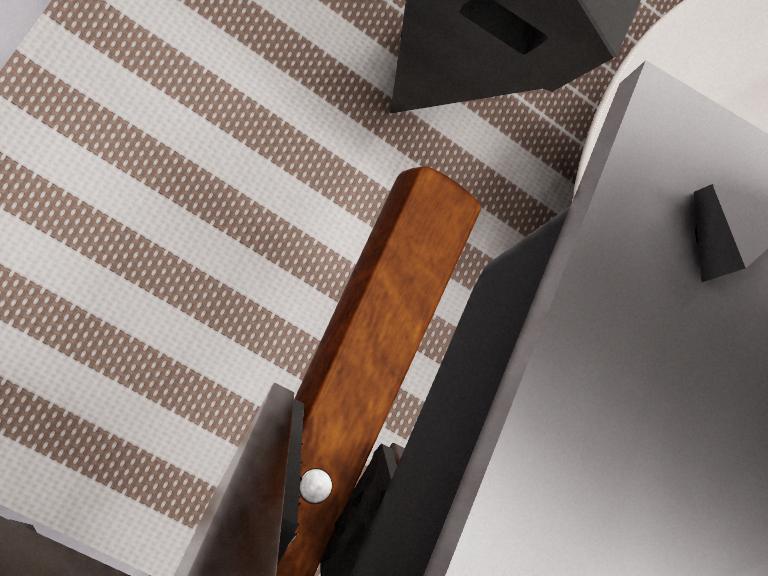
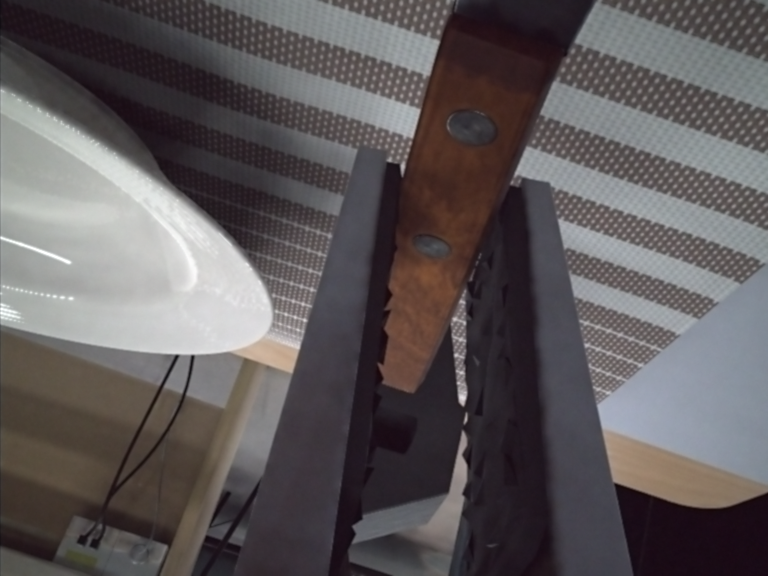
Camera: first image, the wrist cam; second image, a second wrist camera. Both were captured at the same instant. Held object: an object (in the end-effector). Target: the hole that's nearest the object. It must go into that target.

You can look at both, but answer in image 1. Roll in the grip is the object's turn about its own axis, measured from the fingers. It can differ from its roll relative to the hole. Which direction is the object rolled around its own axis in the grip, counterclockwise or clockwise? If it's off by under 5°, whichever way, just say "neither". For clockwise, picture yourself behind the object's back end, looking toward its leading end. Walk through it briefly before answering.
Across its leading end, its midline runs from [409, 162] to [473, 203]
Square in the fingers, that would run from [407, 164] to [476, 201]
So it's rolled about 11° clockwise
Final answer: Clockwise
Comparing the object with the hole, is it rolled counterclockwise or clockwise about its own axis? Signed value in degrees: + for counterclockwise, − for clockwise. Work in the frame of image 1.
-3
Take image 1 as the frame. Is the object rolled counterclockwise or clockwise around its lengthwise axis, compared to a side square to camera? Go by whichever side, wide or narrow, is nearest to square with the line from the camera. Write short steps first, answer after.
Across its leading end, its midline runs from [409, 162] to [473, 203]
Square to the camera, that would run from [405, 166] to [477, 199]
So it's rolled about 19° clockwise
Final answer: Clockwise
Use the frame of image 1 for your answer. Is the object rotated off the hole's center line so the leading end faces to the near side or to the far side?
Far side
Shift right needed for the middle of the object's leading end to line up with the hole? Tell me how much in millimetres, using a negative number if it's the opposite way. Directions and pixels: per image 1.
-2.4
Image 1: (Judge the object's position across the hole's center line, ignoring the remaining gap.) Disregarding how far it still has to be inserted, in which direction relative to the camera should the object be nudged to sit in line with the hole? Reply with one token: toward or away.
toward
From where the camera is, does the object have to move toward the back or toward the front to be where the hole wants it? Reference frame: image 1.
front
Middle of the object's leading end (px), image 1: [441, 183]
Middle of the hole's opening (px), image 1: [502, 24]
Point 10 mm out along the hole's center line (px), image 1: [482, 66]
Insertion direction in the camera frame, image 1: [0.41, -0.89, 0.20]
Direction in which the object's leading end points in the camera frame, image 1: [0.41, -0.88, 0.25]
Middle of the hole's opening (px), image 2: [383, 427]
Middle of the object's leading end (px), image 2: [391, 366]
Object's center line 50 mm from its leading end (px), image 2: [430, 255]
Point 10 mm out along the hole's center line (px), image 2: [388, 413]
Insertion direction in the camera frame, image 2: [-0.12, 0.50, 0.86]
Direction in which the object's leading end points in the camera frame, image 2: [-0.12, 0.44, 0.89]
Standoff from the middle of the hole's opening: 34.7 mm
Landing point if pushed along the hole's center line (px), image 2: [374, 421]
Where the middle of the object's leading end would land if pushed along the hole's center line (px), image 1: [511, 33]
